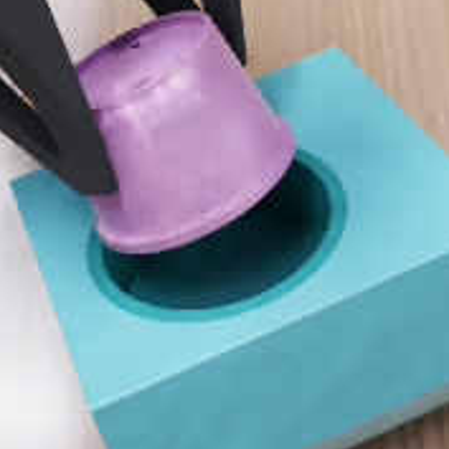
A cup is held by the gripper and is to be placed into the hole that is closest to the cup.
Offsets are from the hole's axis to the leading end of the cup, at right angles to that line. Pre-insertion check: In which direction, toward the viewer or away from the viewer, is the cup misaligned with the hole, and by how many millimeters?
Away from the viewer, 6.1 mm
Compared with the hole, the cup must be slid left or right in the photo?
Right
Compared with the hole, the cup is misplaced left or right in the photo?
Left
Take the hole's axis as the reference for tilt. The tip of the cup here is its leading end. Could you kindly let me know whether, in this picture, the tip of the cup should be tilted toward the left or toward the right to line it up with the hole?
The tip should be tilted toward the left.
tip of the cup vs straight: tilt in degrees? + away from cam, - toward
-11.3°
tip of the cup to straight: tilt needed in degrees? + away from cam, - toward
+11.3°
